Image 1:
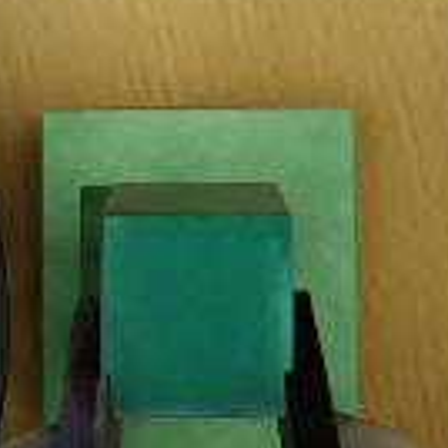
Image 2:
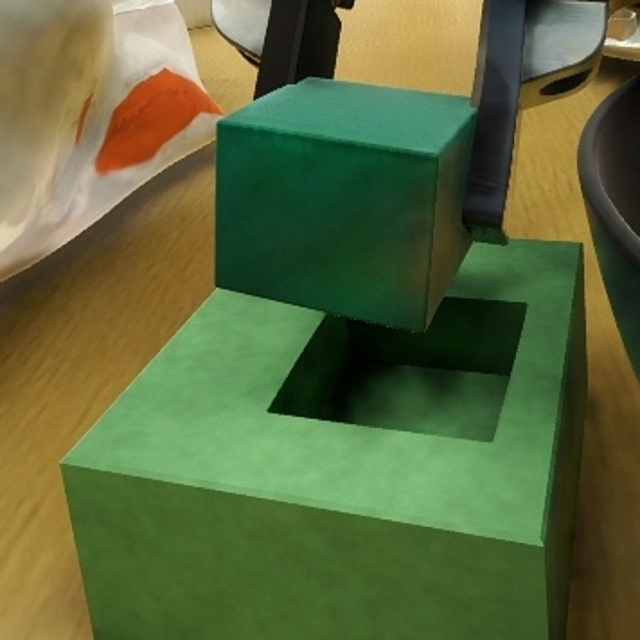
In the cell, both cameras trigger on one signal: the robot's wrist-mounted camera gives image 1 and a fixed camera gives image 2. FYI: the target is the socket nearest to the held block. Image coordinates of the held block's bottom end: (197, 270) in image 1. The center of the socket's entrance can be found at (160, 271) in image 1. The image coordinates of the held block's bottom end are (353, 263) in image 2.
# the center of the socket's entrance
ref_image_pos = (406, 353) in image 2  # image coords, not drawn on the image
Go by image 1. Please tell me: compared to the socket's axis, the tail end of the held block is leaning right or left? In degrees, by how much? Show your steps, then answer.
Leading end at (197, 270)
20 mm back along its center line: (194, 308)
If it were straight, that would be at (210, 296)
The difference has a component of 15.7 px left
At about 6.03 px/mm, that's 15.7 / 6.03 = 2.6 mm
Its tail end leans asin(2.6 / 20) = 7° that way, so its leading end points right
So: left, 7°

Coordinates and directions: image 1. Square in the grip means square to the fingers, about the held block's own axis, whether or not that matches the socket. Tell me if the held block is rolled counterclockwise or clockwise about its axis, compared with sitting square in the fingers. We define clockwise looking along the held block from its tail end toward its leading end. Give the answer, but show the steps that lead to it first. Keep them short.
Across its leading end, its midline runs from (116, 269) to (280, 271)
Square in the fingers, that would run from (116, 273) to (279, 267)
So it's rolled about 3° clockwise
So: clockwise

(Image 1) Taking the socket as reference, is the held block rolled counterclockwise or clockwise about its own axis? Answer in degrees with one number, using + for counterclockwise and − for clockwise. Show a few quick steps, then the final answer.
Across its leading end, its midline runs from (116, 269) to (280, 271)
Matched to the socket, that would run from (116, 270) to (280, 271)
So it's rolled about 0°
So: 0

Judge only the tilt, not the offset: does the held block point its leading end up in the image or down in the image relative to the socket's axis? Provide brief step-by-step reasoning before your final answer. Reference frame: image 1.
Leading end at (197, 270)
20 mm back along its center line: (194, 308)
If it were straight, that would be at (210, 296)
The difference has a component of 11.7 px down in the image
At about 6.06 px/mm, that's 11.7 / 6.06 = 1.9 mm
Its tail end leans asin(1.9 / 20) = 5° that way, so its leading end points up in the image
So: up

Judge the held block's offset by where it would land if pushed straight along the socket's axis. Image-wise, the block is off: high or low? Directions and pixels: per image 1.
High

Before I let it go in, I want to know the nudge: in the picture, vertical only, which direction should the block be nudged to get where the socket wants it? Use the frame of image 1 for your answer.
Down
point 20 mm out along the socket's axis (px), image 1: (167, 295)
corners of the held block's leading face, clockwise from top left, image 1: (115, 180), (280, 181), (279, 360), (117, 357)
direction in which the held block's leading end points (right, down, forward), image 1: [0.05, -0.07, 1.00]
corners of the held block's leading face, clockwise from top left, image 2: (210, 288), (300, 210), (474, 242), (427, 336)
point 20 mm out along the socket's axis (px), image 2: (396, 236)
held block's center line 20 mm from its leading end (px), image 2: (362, 136)
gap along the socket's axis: 17.0 mm
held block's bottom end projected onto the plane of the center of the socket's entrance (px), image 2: (363, 362)
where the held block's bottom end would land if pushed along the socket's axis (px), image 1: (189, 253)

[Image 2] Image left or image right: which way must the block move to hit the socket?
Image right

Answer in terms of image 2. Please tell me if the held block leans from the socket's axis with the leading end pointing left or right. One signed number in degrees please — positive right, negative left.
-9

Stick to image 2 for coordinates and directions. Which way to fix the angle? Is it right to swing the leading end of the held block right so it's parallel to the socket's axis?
yes

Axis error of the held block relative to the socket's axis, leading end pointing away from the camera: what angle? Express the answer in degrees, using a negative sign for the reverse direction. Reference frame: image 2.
-3
